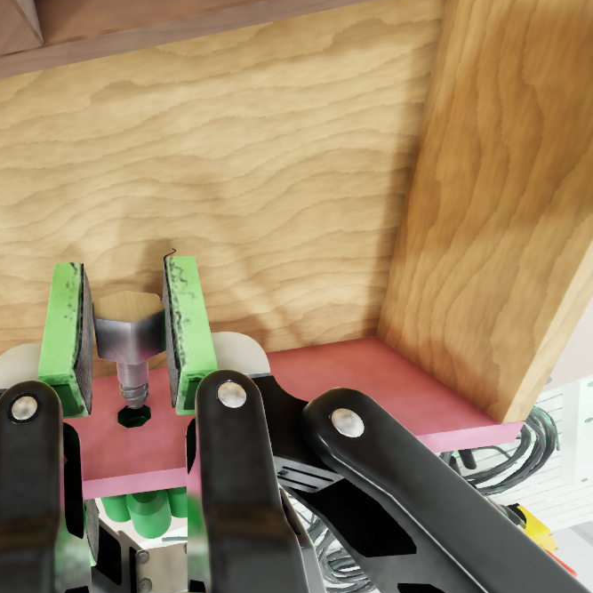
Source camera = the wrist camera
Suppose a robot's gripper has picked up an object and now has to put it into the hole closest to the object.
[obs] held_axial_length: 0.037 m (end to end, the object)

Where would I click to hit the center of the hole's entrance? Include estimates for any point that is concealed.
[133, 413]
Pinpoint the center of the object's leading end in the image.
[135, 404]
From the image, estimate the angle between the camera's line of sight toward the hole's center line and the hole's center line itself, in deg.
49
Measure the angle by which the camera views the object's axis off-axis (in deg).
49
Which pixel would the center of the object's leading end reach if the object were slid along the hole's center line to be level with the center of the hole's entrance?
[136, 409]
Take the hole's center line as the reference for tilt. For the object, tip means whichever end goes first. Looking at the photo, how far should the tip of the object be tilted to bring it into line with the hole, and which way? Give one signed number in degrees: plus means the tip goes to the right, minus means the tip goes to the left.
6°
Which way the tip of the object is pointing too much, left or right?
It points too much to the left.
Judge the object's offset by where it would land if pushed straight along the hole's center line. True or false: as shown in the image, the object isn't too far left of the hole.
True
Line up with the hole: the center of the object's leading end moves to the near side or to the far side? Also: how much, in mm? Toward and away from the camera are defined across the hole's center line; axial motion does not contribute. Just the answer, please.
1.4 mm to the near side
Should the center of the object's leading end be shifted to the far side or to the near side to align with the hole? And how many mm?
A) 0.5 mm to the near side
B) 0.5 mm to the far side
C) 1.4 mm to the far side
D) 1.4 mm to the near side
D
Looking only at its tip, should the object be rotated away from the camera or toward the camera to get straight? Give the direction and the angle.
Toward the camera, 2°
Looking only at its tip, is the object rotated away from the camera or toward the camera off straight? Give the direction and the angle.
Away from the camera, 2°
